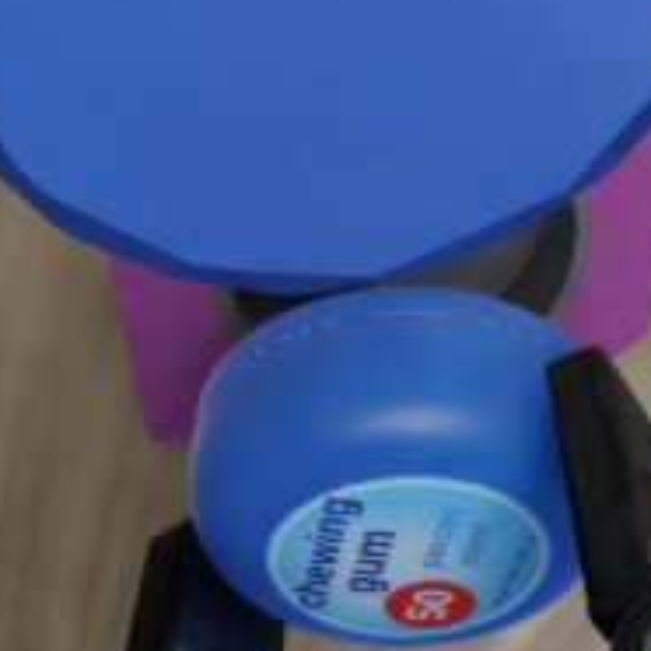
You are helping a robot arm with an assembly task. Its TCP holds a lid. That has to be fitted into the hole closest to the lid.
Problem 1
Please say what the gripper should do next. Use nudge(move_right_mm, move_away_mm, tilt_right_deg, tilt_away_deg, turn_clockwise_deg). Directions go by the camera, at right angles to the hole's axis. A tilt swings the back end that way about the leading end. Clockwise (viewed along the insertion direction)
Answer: nudge(10.6, 3.9, 15, 5, 0)
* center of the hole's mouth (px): (410, 273)
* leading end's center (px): (405, 438)
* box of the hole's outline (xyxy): [232, 115, 575, 404]
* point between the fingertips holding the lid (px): (402, 470)
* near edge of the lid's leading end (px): (335, 286)
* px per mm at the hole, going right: 6.3
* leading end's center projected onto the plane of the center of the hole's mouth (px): (341, 283)
